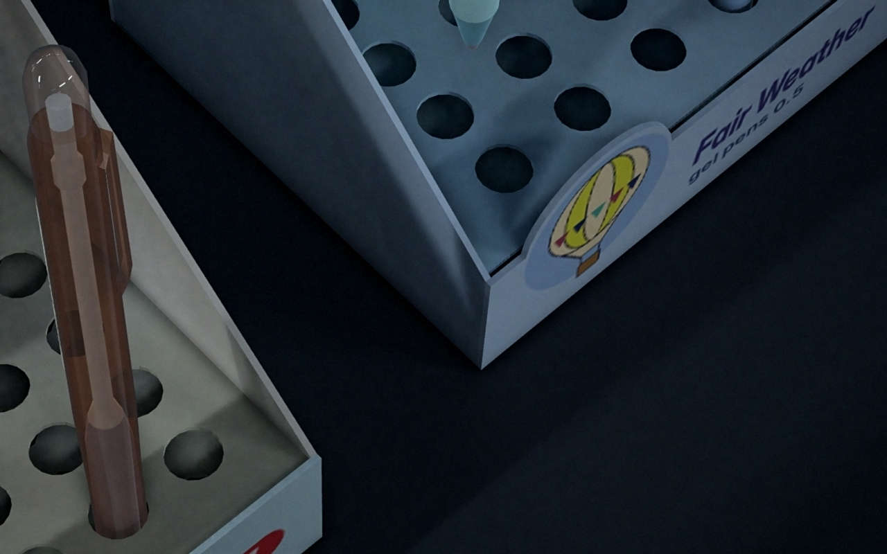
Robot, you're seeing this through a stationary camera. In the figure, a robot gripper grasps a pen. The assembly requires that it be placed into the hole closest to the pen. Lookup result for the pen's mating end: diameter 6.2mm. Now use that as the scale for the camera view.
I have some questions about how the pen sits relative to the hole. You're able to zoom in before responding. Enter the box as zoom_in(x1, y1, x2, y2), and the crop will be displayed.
zoom_in(320, 0, 570, 250)
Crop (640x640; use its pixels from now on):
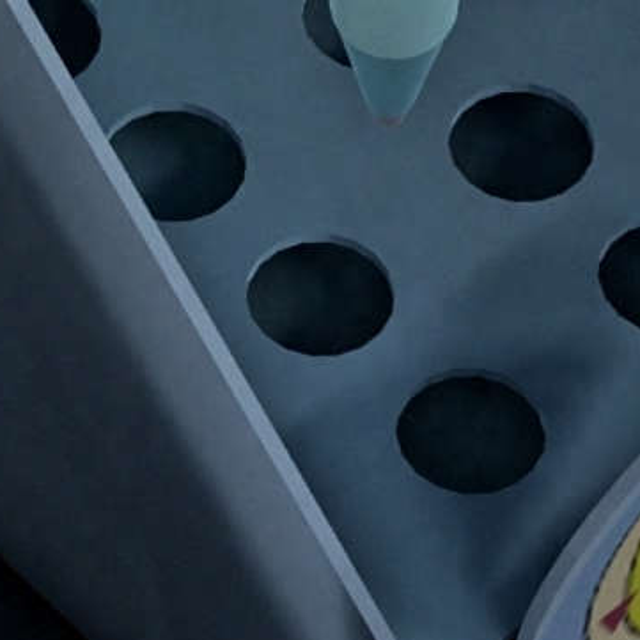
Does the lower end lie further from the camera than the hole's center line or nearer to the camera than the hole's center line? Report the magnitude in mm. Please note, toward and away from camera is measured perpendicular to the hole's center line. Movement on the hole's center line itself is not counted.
0 mm
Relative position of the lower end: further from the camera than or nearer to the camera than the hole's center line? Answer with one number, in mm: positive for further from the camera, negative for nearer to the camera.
0
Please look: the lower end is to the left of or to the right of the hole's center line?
right
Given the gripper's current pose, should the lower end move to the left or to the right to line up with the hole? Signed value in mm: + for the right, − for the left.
-4
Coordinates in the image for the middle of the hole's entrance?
[320, 295]
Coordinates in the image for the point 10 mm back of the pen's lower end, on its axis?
[392, 37]
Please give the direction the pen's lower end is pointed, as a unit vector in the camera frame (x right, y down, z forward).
[-0.01, 0.50, 0.87]
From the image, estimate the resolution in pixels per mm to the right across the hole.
12.7
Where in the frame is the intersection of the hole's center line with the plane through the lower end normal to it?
[329, 108]
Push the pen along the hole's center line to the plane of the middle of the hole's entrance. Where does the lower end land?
[376, 302]
